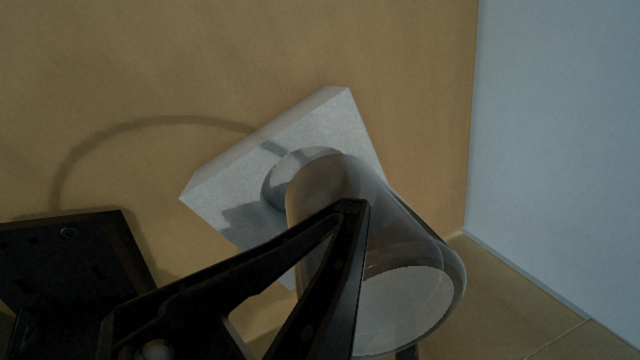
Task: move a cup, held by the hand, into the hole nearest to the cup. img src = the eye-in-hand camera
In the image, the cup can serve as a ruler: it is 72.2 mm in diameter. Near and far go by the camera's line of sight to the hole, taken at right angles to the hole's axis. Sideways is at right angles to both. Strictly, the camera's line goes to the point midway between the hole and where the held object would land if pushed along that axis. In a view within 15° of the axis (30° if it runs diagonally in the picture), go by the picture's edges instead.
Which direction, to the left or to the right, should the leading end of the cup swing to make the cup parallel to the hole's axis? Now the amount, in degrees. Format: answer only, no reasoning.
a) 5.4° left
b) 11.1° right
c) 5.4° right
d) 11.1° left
a
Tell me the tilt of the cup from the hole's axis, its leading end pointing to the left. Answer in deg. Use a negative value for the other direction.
-5.4
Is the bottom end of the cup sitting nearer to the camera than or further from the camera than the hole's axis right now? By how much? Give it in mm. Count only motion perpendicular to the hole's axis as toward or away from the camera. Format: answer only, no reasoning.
further, 9.6 mm
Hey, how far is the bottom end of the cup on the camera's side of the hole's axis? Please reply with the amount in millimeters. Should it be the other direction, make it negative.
-9.6
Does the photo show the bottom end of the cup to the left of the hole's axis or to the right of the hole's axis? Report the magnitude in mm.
right, 11.3 mm
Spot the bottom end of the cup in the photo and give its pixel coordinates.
(333, 199)
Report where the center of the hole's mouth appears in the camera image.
(313, 196)
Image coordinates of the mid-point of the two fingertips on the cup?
(381, 257)
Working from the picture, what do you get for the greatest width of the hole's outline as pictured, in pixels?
104 px
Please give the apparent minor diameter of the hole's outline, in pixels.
87 px
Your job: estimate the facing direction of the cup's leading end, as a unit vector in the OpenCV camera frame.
[-0.19, -0.43, 0.88]
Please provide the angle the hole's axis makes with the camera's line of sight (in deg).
33.4°
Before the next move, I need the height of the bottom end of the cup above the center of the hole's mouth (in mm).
4.3 mm
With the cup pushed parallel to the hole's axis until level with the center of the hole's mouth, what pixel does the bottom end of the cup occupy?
(331, 197)
